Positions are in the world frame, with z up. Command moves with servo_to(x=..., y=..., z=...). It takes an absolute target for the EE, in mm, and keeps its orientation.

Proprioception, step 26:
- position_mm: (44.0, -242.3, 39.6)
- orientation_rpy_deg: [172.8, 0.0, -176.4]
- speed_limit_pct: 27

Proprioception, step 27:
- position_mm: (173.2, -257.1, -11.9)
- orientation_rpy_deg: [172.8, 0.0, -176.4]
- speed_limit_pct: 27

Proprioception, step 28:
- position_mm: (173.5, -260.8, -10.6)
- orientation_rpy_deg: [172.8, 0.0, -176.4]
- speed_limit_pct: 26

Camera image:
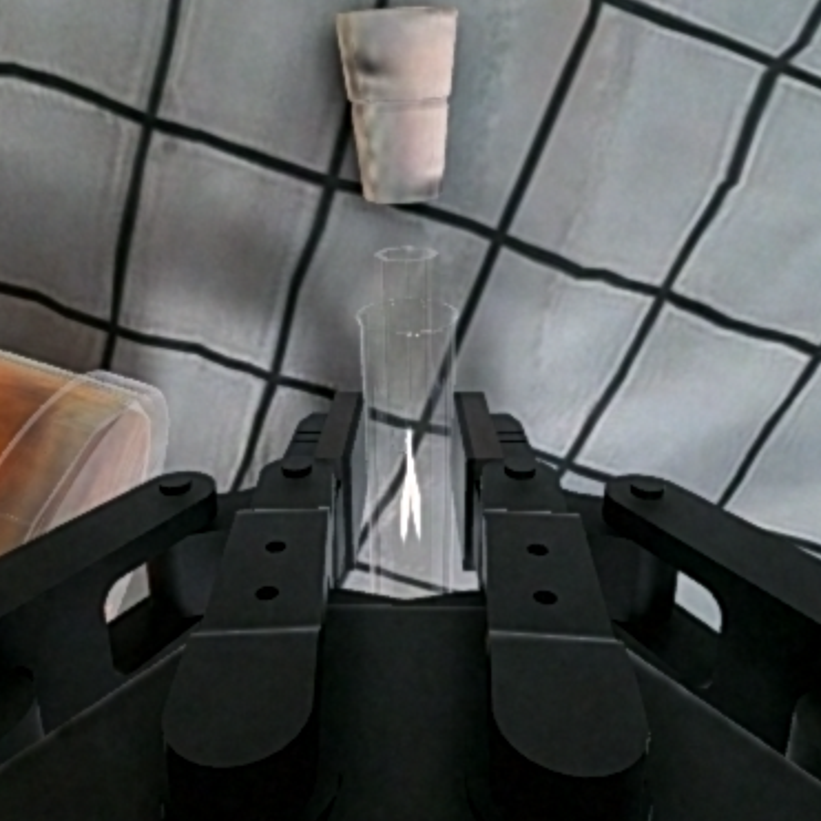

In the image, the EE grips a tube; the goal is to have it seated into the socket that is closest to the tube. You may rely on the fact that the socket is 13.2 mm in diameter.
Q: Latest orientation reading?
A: [172.8, 0.0, -176.4]
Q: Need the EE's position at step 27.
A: (173.2, -257.1, -11.9)
